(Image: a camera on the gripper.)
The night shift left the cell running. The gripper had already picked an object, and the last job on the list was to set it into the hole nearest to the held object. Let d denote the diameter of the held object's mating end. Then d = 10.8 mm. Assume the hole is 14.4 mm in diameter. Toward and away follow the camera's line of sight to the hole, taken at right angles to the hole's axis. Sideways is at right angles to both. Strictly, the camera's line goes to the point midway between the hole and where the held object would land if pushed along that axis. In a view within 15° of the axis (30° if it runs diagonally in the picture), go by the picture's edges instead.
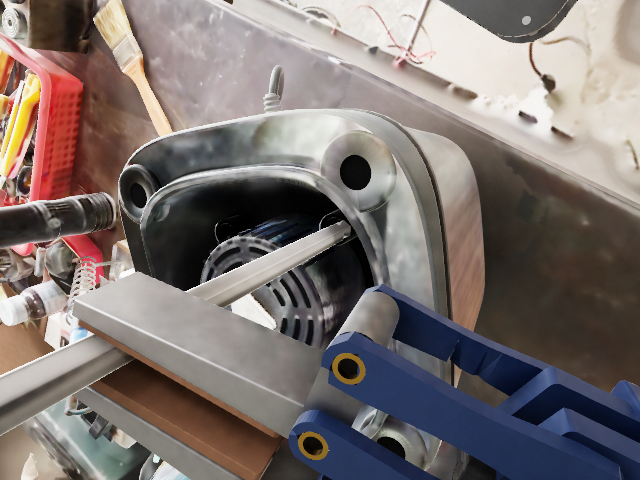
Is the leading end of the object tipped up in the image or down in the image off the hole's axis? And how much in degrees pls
0 deg

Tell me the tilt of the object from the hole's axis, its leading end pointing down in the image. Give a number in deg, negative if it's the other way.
0

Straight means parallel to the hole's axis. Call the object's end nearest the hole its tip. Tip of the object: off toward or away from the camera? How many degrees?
Away, 8°

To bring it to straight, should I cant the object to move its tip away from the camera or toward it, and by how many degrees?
Tip toward the camera, 8°

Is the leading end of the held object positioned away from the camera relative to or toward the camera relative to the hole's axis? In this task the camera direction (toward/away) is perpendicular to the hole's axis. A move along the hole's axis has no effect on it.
Toward

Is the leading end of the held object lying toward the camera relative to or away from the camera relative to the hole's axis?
Toward
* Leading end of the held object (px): (344, 228)
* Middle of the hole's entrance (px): (333, 230)
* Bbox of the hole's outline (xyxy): [322, 217, 345, 242]
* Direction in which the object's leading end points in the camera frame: [0.38, -0.19, 0.91]
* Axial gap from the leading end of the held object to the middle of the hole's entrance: 1.7 mm
